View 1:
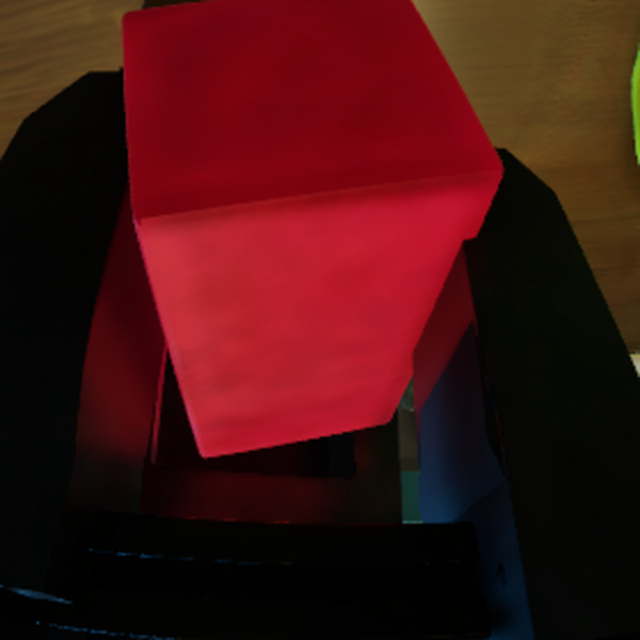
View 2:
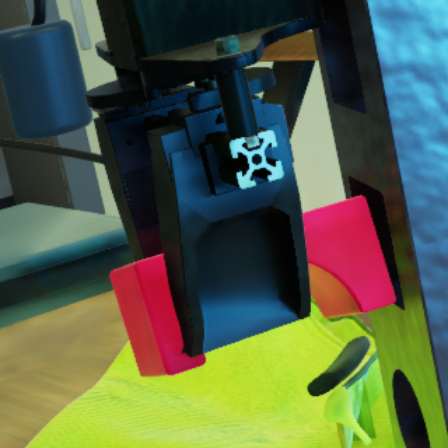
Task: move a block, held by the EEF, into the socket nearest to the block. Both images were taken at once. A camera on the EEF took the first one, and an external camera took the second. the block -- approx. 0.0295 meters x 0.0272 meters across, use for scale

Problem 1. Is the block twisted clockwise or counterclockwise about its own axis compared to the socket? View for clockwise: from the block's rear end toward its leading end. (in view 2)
Counterclockwise

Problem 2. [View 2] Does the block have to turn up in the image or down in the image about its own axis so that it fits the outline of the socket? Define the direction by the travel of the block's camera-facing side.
Down

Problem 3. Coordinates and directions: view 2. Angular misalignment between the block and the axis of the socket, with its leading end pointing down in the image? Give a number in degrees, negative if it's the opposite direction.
-3

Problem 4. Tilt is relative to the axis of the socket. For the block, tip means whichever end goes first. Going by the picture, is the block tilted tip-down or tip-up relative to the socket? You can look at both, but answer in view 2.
tip-up

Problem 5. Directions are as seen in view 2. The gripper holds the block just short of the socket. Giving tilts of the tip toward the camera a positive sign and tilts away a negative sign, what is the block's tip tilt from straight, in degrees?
-7°

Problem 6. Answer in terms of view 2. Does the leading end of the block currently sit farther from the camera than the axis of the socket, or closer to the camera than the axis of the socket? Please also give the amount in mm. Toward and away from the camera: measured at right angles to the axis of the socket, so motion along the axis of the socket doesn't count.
3.4 mm farther

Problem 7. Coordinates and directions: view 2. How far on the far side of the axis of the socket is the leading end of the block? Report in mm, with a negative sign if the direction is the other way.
3.4

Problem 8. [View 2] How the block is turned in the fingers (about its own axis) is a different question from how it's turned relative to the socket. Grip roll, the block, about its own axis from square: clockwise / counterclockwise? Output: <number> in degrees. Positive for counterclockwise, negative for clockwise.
13

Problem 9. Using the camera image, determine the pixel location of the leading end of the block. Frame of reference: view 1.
(279, 363)

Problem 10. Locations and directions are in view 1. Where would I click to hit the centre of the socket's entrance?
(257, 385)

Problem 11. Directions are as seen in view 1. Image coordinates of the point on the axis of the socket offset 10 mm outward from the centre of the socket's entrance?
(266, 360)

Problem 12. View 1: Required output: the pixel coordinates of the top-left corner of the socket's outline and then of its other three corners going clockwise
(168, 295), (351, 313), (355, 479), (150, 465)

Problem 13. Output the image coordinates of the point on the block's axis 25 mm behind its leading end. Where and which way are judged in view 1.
(283, 280)

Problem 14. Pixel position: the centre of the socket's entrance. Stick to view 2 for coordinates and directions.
(375, 241)

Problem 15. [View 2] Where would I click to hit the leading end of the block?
(361, 253)

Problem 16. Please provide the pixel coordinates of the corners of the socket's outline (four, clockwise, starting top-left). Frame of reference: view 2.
(347, 175), (382, 192), (405, 311), (369, 286)

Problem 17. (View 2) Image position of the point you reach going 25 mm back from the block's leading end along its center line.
(268, 281)

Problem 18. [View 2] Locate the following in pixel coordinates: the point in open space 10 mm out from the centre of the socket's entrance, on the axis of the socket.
(337, 251)

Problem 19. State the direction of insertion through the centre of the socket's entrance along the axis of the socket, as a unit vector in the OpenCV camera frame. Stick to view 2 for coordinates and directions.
[0.93, -0.24, 0.27]

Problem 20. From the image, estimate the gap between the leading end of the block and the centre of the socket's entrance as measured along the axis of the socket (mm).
3.4

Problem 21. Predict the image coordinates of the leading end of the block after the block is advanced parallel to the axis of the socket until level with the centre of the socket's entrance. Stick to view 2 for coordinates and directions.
(374, 249)

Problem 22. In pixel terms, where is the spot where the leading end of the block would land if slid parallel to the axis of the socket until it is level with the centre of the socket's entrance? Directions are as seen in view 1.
(276, 372)

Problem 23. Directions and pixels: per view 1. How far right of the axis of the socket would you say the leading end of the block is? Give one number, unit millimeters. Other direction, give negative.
2.1

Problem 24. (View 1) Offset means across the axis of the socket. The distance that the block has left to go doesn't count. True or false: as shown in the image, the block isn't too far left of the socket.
True
